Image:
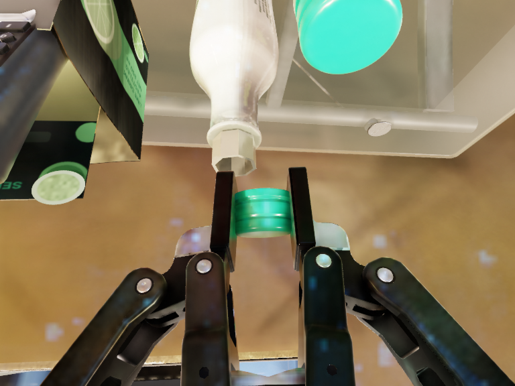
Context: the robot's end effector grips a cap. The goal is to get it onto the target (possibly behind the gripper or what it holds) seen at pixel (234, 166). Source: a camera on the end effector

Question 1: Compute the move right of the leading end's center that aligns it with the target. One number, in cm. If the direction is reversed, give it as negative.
-1.21
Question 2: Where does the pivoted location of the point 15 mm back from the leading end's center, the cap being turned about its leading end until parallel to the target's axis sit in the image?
[263, 229]
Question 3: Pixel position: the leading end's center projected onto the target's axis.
[234, 198]
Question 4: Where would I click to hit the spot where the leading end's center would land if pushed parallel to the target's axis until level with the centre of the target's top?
[260, 163]
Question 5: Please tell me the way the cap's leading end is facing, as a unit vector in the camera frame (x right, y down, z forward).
[-0.04, -0.97, 0.26]
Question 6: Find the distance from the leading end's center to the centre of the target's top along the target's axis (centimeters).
1.59 cm
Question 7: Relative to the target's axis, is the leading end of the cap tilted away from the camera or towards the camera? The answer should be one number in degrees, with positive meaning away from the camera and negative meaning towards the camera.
-10.4
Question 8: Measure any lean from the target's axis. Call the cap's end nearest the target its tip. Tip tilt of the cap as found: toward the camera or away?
As found, the tip is tilted 10.4° toward the camera.
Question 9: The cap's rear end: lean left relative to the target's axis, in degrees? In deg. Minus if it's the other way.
-0.6
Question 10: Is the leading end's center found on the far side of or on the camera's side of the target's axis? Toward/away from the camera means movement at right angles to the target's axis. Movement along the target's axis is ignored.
camera's side
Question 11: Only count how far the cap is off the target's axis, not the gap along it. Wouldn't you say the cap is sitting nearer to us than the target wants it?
Yes
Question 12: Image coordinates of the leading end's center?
[262, 195]
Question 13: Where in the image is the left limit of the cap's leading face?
[232, 196]
